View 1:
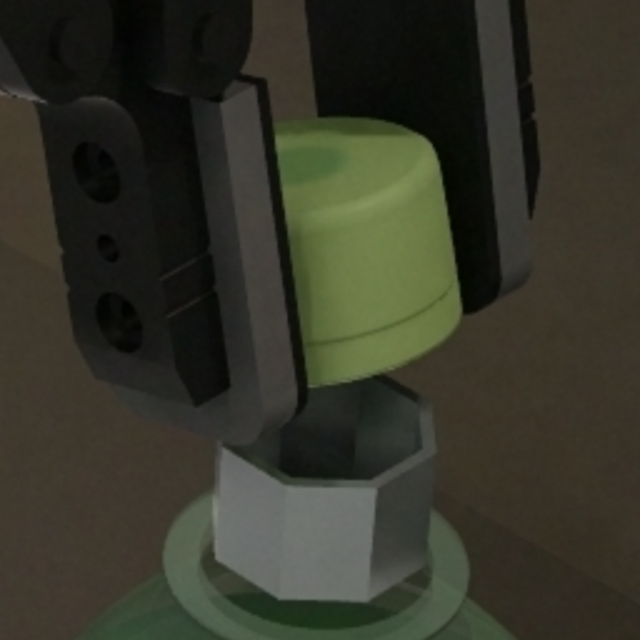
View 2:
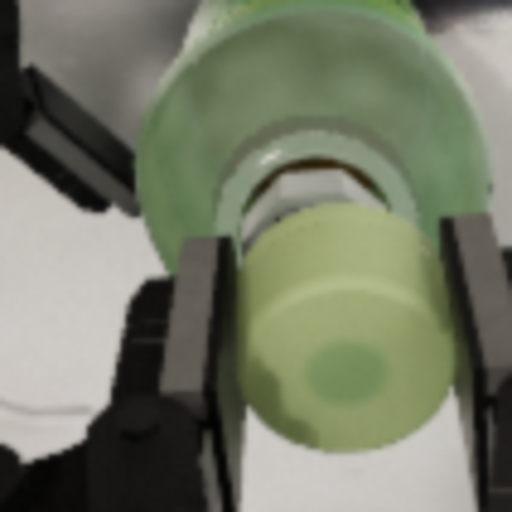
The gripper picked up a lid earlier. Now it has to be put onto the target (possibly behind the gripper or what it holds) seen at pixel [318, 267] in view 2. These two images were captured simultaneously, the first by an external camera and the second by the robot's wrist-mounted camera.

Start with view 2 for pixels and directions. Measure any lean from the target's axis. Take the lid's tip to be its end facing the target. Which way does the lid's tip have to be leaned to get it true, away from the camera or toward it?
Away

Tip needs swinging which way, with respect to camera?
Away from the camera.

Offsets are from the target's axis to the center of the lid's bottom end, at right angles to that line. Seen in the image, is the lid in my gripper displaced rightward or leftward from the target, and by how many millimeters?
Rightward, 3.0 mm
